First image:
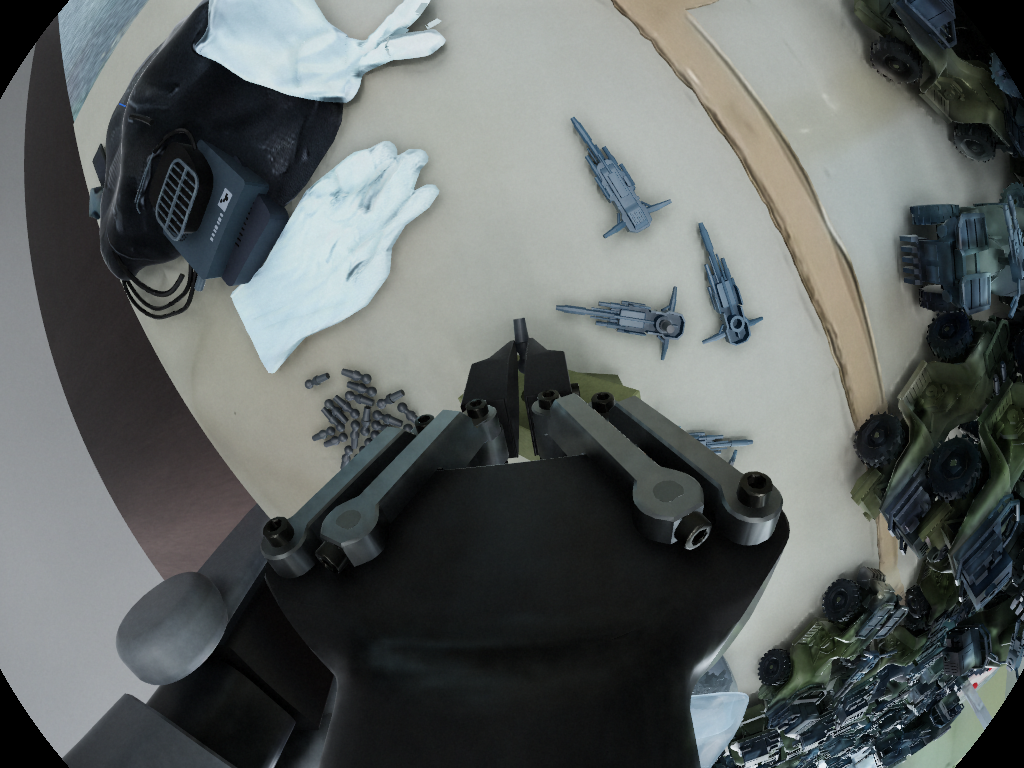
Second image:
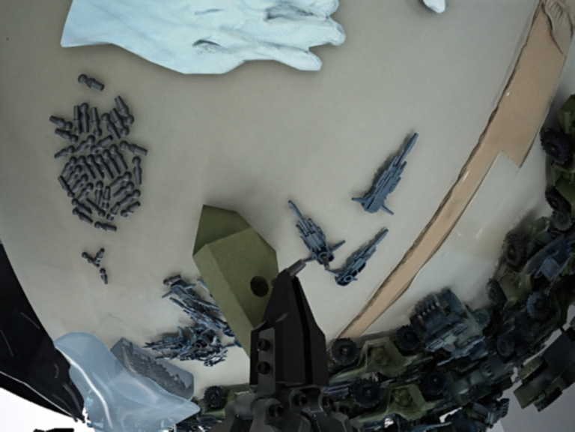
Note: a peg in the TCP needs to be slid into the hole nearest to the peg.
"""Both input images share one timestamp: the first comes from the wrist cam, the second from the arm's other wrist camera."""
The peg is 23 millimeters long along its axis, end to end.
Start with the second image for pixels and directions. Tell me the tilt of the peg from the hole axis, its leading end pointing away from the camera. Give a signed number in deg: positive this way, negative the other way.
-22
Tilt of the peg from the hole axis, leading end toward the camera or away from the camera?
Toward
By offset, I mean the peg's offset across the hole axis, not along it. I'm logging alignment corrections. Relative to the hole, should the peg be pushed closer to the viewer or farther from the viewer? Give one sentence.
It should be pushed farther from the viewer.
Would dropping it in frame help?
No
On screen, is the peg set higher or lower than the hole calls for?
lower
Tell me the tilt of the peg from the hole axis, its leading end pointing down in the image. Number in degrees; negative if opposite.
+13
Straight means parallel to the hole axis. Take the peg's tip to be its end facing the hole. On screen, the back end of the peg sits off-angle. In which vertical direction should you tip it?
Down
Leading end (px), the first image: [527, 374]
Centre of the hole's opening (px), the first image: [535, 392]
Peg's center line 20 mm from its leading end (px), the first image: [519, 325]
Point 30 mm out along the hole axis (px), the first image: [513, 336]
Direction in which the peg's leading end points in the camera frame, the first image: [0.15, 0.96, 0.22]
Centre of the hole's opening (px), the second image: [259, 286]
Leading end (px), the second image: [272, 287]
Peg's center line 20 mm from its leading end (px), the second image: [298, 265]
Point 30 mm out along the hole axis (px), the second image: [291, 271]
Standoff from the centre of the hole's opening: 13.6 mm
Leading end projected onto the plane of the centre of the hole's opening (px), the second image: [259, 292]
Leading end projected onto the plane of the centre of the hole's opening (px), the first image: [536, 398]
